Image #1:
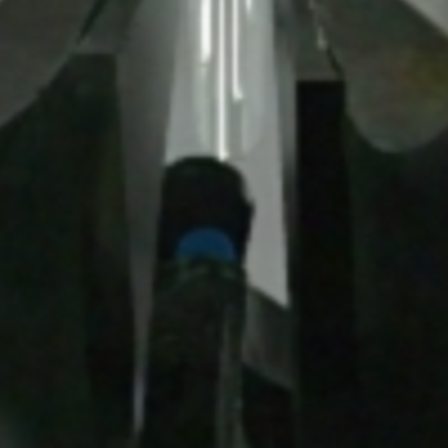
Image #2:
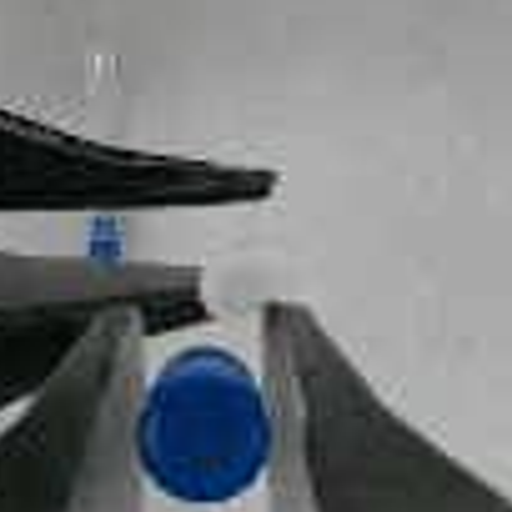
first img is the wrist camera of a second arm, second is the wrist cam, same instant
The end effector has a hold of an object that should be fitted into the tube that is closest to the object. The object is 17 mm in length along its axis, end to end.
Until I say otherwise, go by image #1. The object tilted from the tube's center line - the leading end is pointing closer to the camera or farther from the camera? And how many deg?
Hard to tell from this view: somewhere between 18° closer and 11° farther. A closer look or another angle would help.
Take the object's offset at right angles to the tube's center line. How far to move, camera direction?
5 mm away from the camera.
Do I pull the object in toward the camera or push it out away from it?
Push it out away from the camera, 5 mm.
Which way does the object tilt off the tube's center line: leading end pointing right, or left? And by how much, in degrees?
Unclear from this view: somewhere between 15° left and 15° right. A closer look or another angle would help.
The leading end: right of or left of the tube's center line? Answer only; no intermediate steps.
left
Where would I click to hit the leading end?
(205, 252)
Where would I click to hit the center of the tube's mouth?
(230, 128)
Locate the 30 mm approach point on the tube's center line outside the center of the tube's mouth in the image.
(232, 217)
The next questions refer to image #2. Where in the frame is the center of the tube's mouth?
(243, 287)
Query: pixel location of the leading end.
(205, 392)
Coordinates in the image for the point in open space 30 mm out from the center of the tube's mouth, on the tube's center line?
(247, 336)
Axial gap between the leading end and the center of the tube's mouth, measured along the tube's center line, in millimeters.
34 mm
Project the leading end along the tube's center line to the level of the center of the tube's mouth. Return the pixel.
(209, 326)
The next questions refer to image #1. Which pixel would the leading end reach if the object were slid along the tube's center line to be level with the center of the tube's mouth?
(199, 154)
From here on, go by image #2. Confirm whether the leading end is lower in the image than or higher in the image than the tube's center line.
lower
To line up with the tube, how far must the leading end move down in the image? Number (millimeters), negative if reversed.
-5
